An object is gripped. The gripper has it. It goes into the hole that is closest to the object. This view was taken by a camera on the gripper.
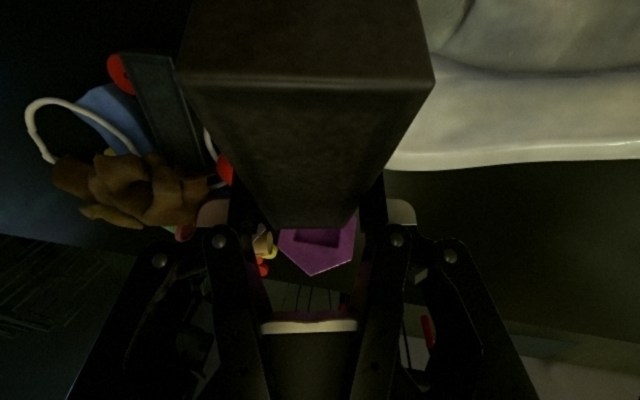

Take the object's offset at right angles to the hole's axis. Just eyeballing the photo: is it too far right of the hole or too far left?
It's too far left.
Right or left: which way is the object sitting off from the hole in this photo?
left
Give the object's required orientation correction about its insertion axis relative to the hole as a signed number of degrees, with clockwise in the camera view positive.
10°
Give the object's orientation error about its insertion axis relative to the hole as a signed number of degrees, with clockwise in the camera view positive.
-10°
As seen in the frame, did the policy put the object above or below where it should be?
Below
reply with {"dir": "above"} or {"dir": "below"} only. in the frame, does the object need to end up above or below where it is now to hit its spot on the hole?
{"dir": "above"}
